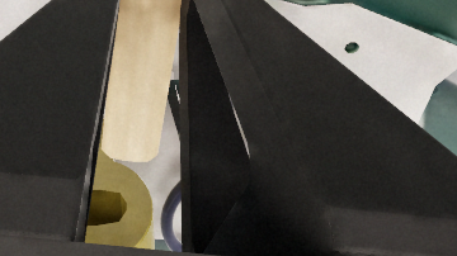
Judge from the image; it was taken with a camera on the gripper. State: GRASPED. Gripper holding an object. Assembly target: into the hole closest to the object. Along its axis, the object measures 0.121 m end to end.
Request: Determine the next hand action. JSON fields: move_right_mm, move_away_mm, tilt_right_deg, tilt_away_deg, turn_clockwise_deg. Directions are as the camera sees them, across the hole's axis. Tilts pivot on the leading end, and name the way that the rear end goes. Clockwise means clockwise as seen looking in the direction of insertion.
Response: {"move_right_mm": -11.9, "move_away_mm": 3.4, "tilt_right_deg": -10, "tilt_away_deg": -9, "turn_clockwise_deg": 0}
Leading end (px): [128, 154]
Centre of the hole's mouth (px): [91, 207]
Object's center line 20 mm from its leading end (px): [137, 90]
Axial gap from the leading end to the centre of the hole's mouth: 24 mm
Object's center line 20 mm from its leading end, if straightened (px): [124, 98]
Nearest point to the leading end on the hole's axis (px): [83, 150]
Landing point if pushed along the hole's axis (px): [133, 212]
